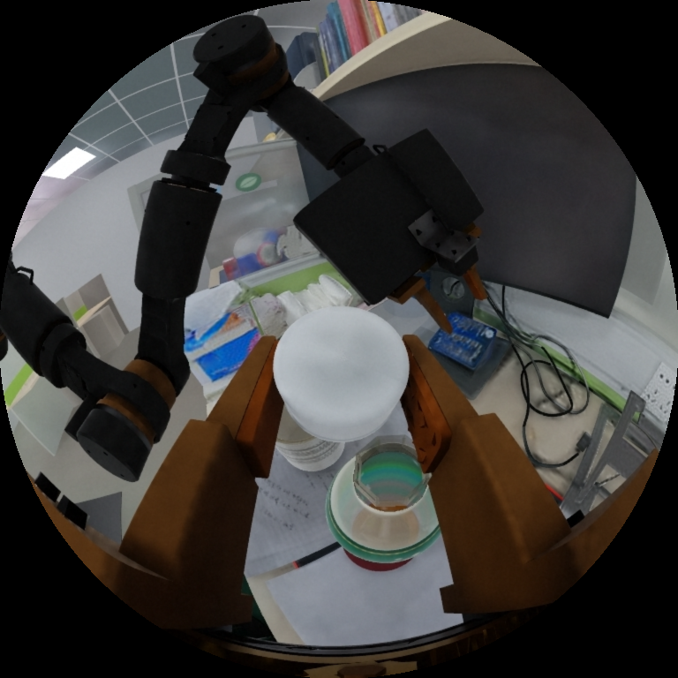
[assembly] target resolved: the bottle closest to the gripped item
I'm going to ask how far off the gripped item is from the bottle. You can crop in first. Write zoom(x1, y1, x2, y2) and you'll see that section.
zoom(220, 320, 460, 560)
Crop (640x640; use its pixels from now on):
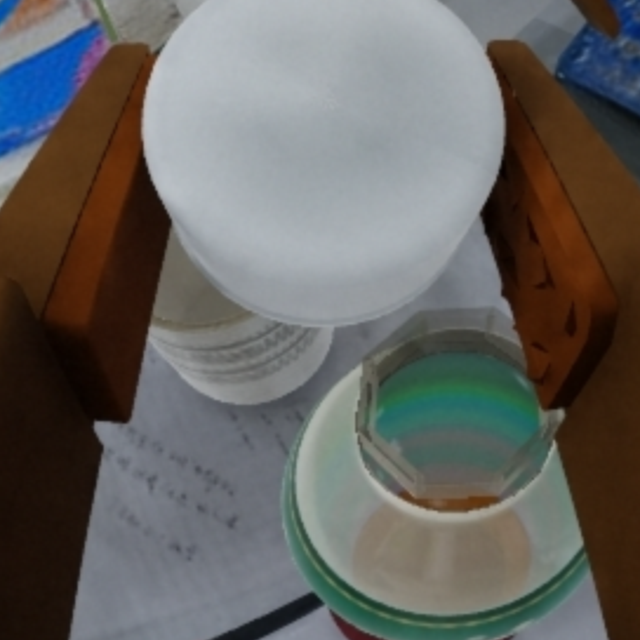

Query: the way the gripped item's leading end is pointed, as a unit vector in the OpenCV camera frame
[-0.01, 0.56, 0.83]

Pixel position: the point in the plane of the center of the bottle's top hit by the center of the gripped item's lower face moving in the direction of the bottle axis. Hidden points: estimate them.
(351, 308)

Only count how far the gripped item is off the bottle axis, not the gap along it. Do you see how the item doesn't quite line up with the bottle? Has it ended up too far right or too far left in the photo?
It's ended up too far left.

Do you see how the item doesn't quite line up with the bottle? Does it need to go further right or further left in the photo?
It needs to go further right.

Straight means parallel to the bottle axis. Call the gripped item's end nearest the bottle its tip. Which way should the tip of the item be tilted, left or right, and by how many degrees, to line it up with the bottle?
Right, 8 degrees

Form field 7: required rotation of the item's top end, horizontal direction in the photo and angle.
Left, 8°

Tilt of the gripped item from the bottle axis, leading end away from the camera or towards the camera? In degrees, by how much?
21° away

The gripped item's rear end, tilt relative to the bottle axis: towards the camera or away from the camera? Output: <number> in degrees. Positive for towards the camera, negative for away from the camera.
21

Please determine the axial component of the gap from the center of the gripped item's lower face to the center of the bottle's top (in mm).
25.9

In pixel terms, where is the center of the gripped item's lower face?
(321, 176)

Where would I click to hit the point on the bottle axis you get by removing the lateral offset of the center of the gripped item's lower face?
(465, 274)

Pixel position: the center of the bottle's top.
(458, 391)

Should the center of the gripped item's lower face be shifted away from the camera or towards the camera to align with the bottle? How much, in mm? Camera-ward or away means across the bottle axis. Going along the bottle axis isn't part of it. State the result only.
13.6 mm towards

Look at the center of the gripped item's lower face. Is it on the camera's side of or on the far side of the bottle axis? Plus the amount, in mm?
13.6 mm to the far side

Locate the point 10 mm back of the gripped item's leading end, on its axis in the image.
(323, 132)

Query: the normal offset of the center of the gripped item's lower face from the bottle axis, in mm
18.2
